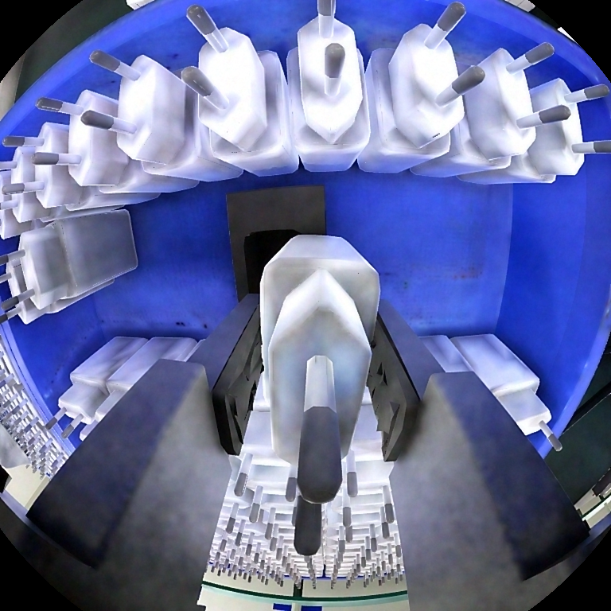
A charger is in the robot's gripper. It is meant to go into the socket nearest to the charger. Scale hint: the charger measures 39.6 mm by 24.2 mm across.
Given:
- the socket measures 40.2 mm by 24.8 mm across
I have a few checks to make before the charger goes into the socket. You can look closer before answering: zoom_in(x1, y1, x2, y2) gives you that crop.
zoom_in(140, 230, 500, 590)
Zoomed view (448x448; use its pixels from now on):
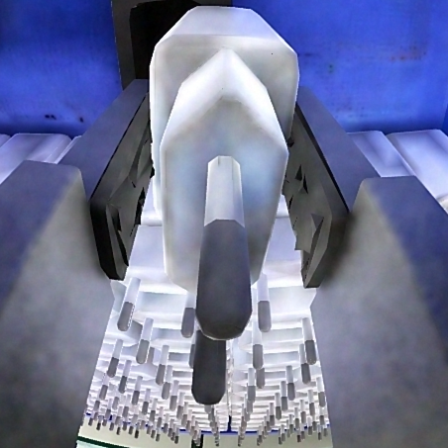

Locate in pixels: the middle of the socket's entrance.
(169, 60)

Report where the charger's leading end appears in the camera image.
(220, 66)

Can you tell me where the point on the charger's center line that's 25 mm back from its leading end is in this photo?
(220, 92)

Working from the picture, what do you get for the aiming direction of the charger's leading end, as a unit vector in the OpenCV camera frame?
[0.04, -0.35, 0.94]

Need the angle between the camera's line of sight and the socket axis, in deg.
18.4

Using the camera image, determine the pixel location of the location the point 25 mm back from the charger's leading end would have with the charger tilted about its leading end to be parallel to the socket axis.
(218, 94)

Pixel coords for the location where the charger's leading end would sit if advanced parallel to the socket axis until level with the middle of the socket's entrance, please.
(220, 65)

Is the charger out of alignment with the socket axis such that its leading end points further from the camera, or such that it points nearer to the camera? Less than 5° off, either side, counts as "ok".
ok

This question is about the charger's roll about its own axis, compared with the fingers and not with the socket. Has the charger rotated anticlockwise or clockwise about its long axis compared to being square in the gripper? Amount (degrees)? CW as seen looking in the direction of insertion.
1.1° clockwise

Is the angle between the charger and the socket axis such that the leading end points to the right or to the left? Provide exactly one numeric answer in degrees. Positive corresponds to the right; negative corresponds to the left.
-0.6

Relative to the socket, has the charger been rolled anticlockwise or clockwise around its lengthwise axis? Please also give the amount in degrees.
5.6° clockwise

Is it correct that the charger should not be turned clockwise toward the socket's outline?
Yes

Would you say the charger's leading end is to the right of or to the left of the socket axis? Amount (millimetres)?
16.7 mm right

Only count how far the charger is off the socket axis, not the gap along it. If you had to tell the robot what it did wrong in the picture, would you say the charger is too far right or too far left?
I'd say it's too far right.
